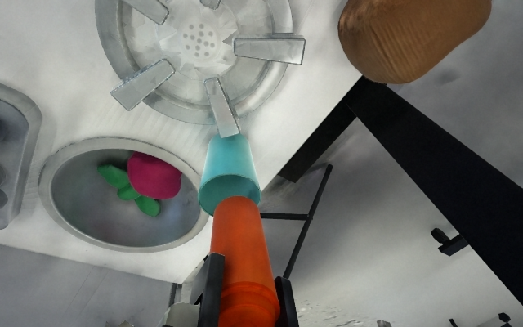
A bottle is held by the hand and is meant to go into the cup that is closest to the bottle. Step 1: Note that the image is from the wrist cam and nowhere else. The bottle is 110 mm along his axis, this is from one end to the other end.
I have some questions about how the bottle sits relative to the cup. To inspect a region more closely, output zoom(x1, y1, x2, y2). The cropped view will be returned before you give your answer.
zoom(120, 67, 380, 327)
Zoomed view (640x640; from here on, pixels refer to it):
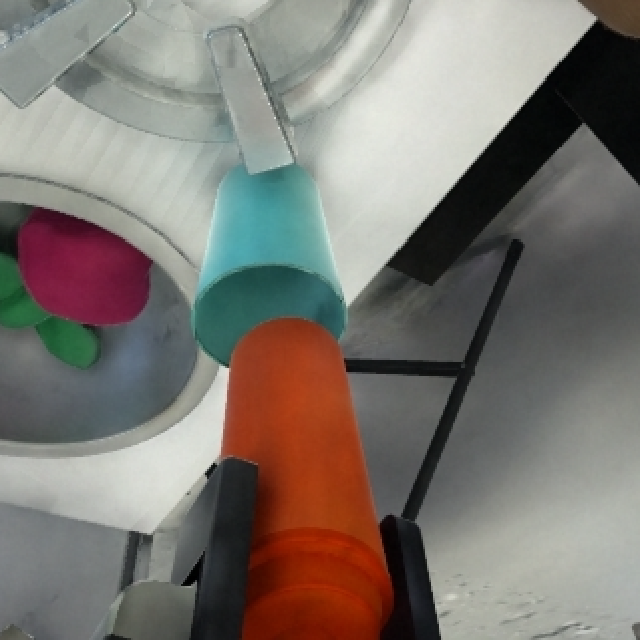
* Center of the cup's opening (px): [270, 323]
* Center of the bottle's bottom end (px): [287, 365]
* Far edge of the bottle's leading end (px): [288, 412]
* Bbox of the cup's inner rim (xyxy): [194, 265, 343, 373]
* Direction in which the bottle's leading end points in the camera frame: [-0.11, -0.35, 0.93]
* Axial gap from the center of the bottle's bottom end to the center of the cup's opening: 9 mm
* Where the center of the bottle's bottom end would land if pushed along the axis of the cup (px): [286, 342]
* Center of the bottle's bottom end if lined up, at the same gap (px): [270, 346]
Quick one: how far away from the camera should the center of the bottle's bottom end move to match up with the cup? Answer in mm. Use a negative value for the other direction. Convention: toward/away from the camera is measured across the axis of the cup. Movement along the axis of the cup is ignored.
-8
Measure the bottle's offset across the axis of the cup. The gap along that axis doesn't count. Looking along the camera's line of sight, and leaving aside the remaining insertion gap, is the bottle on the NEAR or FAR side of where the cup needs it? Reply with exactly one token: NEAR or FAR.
FAR
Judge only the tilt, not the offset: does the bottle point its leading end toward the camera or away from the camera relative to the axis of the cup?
Away
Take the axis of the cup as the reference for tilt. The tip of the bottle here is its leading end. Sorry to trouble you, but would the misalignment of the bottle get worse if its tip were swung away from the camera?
Yes
